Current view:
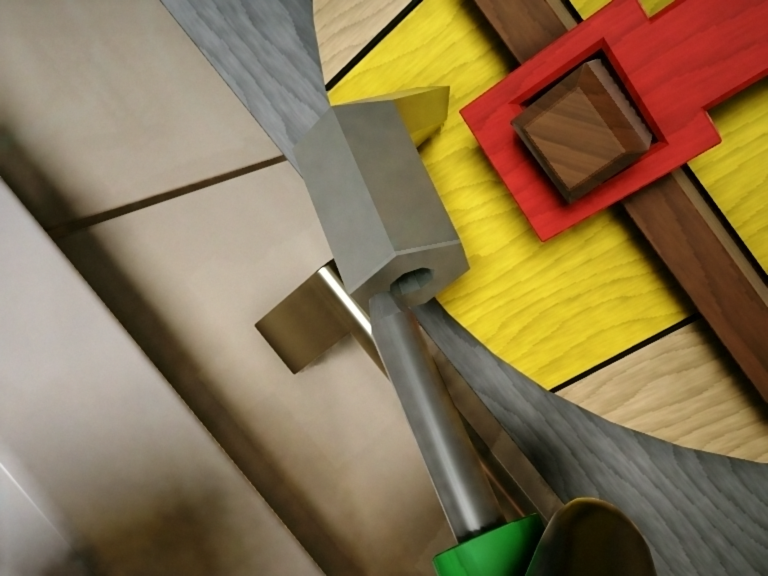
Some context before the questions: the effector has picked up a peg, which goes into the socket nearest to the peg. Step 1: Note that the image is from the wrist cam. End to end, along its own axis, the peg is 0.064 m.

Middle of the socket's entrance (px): (412, 281)
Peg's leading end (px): (380, 296)
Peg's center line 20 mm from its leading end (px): (429, 411)
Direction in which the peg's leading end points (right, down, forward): [-0.36, -0.84, 0.41]
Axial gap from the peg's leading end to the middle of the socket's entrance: 1.9 mm
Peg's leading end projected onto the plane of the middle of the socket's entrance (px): (375, 286)
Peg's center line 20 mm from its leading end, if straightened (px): (427, 412)
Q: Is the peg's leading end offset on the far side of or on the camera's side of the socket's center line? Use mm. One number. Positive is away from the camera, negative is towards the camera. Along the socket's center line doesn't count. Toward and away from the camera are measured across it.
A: -3.9
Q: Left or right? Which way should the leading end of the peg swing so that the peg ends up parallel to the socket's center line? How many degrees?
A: 1 deg right
